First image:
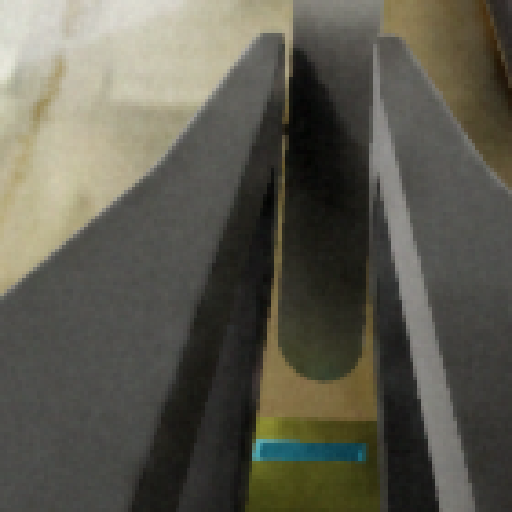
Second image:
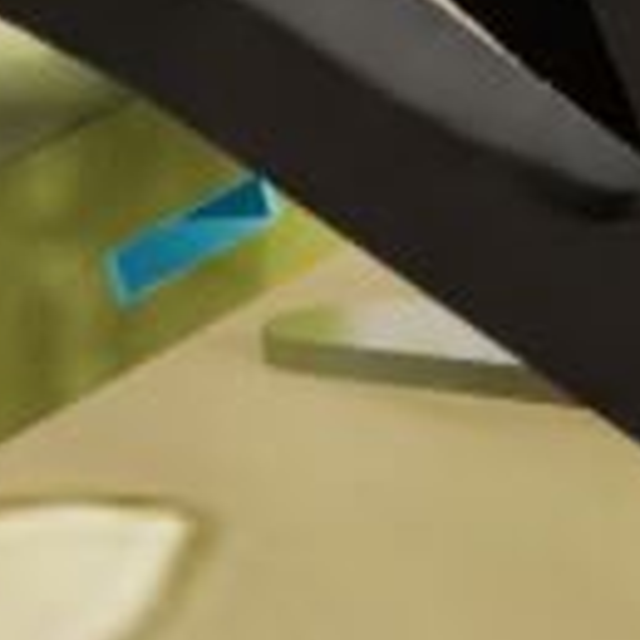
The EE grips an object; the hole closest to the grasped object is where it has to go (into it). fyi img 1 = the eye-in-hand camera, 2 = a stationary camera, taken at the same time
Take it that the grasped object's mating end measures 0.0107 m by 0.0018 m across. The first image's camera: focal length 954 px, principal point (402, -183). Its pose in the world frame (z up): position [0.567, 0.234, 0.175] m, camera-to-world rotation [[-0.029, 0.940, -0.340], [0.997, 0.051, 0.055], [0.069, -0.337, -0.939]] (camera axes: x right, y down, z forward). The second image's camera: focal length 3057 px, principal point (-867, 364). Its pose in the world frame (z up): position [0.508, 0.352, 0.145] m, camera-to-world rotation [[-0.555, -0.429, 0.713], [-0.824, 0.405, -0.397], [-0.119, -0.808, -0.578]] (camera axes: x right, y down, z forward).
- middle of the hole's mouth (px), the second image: (194, 235)
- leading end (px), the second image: (287, 328)
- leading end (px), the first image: (319, 377)

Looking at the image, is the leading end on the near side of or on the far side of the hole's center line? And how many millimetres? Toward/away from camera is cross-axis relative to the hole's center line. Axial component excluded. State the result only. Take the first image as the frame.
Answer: far side, 5 mm
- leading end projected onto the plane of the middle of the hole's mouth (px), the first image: (317, 417)

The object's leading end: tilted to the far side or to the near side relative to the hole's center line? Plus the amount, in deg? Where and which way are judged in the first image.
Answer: near side, 4°

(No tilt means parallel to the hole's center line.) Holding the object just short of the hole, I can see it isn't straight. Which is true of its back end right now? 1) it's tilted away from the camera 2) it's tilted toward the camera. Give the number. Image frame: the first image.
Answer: 1
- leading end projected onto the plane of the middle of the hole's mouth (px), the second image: (213, 327)
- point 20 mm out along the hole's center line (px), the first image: (318, 287)

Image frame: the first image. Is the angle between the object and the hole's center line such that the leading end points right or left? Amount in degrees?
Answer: 0°
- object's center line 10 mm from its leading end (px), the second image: (445, 345)
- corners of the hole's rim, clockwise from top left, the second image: (114, 253), (258, 173), (271, 218), (127, 298)

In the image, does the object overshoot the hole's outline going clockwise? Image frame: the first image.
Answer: Yes.

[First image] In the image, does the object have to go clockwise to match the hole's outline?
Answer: No.
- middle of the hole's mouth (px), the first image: (310, 450)
